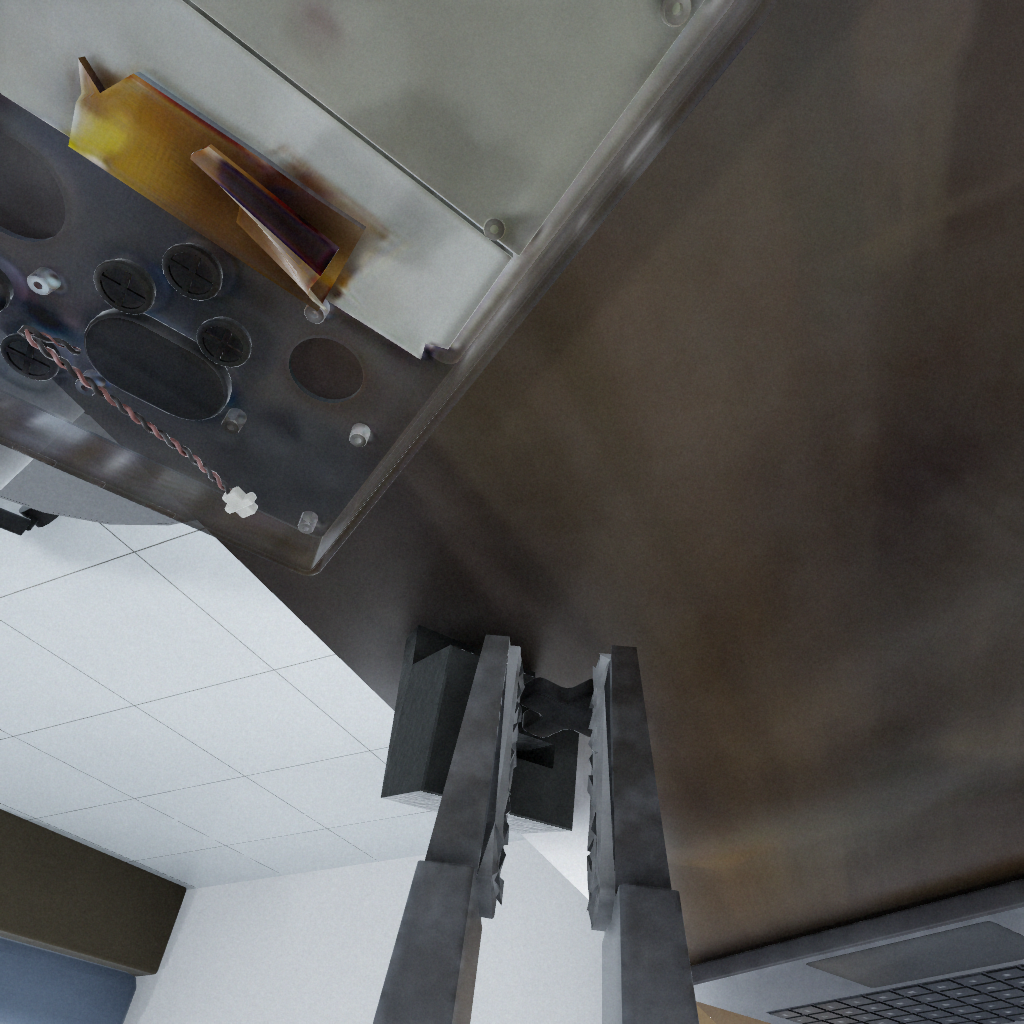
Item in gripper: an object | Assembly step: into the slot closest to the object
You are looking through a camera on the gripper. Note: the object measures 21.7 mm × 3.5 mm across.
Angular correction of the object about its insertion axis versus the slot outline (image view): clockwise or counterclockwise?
counterclockwise

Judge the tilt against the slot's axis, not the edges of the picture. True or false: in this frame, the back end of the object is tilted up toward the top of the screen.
True

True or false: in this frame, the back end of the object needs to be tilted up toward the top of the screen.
False

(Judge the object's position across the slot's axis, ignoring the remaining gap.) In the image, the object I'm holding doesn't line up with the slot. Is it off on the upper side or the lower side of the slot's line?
upper

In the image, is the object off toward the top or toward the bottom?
Top

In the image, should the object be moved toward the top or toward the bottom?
Bottom

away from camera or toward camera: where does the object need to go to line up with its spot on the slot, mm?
away from camera, 1 mm

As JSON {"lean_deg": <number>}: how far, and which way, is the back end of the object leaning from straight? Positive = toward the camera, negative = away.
{"lean_deg": -10}
